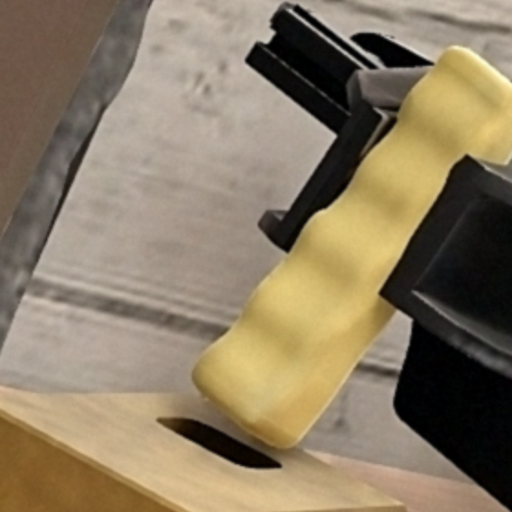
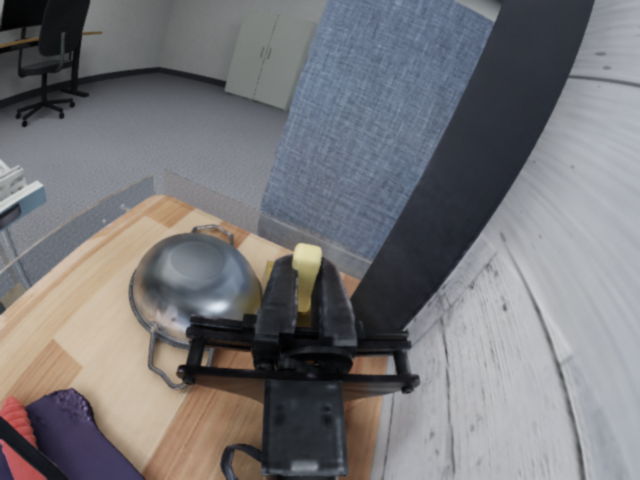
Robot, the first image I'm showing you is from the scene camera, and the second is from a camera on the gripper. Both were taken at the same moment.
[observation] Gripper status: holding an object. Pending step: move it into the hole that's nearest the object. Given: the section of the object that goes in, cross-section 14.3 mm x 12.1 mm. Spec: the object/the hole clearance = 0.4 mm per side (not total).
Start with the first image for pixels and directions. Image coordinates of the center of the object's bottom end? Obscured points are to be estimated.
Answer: (234, 419)
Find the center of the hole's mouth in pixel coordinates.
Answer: (219, 443)
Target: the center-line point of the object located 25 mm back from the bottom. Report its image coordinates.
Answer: (355, 260)
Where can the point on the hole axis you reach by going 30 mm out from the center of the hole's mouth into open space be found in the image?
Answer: (311, 225)
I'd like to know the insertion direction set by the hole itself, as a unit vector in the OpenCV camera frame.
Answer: [-0.39, 0.91, 0.13]
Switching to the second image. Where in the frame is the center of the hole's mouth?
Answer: (296, 306)
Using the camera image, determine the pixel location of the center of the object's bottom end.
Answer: (298, 304)
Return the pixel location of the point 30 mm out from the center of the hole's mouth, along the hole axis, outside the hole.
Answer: (310, 274)
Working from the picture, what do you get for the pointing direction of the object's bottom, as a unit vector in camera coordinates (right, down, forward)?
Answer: [-0.16, 0.64, 0.75]
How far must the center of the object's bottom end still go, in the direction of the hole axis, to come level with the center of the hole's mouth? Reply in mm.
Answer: 3 mm
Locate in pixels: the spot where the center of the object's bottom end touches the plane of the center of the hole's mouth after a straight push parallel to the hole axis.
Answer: (296, 307)
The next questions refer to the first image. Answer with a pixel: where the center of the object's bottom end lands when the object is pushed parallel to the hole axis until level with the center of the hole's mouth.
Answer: (224, 444)
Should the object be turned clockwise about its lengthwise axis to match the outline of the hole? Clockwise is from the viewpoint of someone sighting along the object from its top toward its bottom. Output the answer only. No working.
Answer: No
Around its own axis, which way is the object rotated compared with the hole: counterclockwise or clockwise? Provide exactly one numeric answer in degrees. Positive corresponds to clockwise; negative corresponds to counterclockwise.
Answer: 10
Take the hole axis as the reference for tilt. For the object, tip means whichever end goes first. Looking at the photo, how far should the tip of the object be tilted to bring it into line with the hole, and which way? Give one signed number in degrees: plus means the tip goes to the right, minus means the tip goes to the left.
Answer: 14°
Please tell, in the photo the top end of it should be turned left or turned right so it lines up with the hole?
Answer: left
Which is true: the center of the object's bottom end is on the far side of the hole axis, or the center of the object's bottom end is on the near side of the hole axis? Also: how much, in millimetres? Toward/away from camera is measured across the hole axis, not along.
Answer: Far side, 1 mm
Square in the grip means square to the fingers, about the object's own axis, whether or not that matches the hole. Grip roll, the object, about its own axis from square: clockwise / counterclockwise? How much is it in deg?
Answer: Clockwise, 6°
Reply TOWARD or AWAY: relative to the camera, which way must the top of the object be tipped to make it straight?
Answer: TOWARD
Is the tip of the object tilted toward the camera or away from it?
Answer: toward
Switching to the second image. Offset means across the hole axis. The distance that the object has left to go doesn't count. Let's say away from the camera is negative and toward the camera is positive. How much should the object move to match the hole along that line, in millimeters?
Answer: -1 mm
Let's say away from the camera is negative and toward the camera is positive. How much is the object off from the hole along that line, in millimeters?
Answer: +1 mm
